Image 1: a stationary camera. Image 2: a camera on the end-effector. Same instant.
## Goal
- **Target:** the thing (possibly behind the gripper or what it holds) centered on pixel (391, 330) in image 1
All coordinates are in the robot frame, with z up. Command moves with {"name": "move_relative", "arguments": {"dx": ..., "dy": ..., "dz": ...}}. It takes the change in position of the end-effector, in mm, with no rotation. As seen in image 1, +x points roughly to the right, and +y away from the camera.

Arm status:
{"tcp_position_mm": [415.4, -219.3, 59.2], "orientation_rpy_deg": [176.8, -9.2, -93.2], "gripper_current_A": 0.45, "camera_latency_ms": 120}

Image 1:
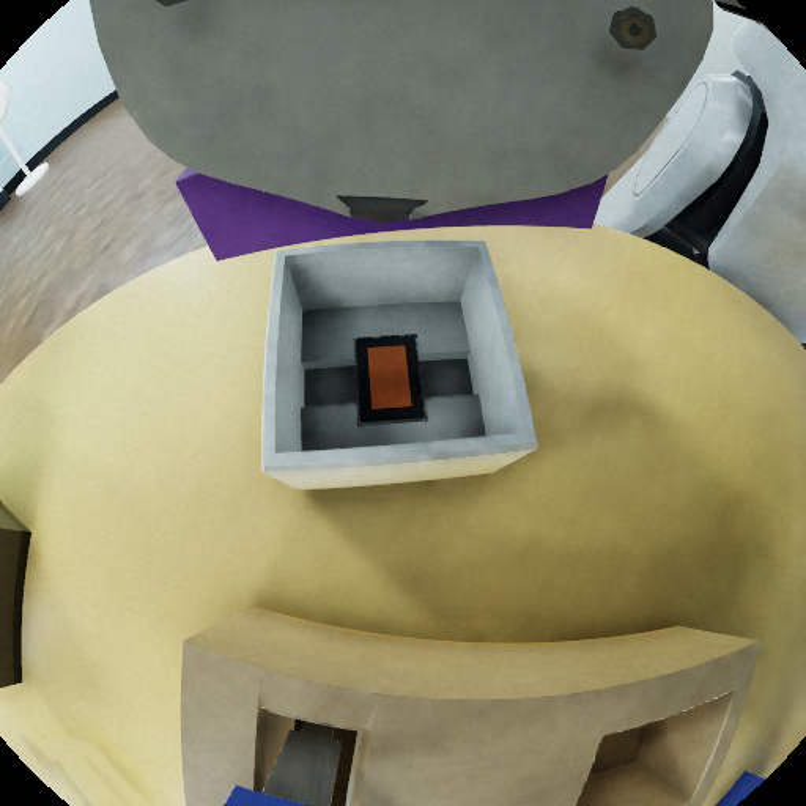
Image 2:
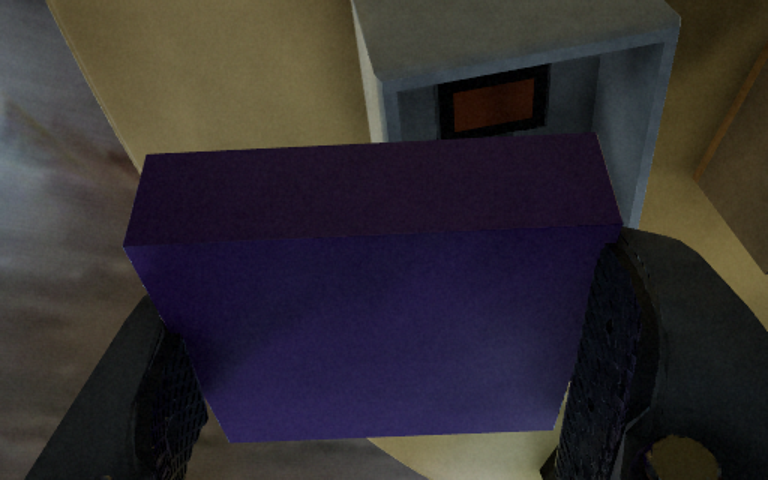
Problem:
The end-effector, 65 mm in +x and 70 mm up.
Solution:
{"name": "move_relative", "arguments": {"dx": 65.0, "dy": 0.0, "dz": 70.0}}
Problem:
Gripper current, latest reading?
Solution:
0.45 A
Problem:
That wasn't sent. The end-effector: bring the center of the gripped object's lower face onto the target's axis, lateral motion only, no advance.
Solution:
{"name": "move_relative", "arguments": {"dx": -3.0, "dy": -34.7, "dz": 0.0}}
